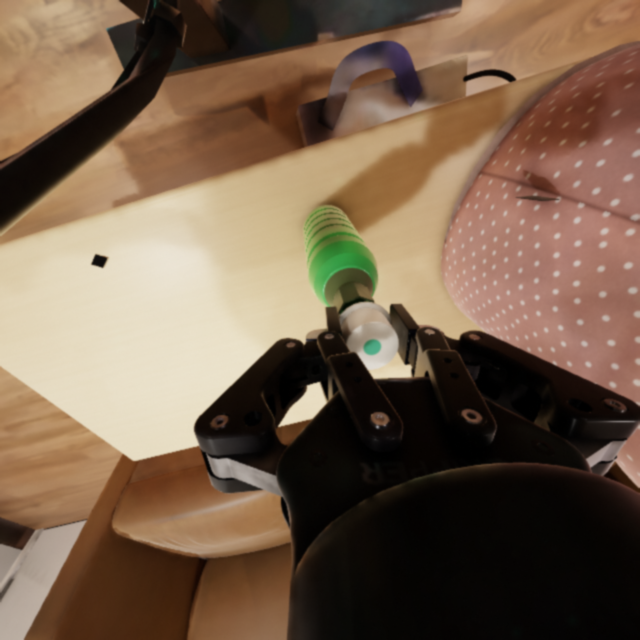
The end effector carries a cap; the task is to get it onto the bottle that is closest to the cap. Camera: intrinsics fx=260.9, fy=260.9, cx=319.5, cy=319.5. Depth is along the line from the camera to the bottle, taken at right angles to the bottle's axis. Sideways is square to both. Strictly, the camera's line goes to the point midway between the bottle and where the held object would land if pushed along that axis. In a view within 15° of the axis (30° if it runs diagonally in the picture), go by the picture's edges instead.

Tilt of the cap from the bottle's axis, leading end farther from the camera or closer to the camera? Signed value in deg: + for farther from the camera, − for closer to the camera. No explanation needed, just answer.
11

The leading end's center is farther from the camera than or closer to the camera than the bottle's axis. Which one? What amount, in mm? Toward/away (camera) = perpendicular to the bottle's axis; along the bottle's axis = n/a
closer, 3 mm

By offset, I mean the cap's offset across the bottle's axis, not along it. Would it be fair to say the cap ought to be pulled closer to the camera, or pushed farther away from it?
pushed
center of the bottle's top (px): (357, 314)
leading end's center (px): (363, 328)
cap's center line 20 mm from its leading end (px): (371, 344)
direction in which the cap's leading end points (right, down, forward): [-0.07, -0.41, 0.91]
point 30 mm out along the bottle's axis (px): (367, 342)
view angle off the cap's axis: 29°
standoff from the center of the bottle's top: 19 mm
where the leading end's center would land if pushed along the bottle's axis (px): (356, 311)
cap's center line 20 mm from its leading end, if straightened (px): (371, 349)
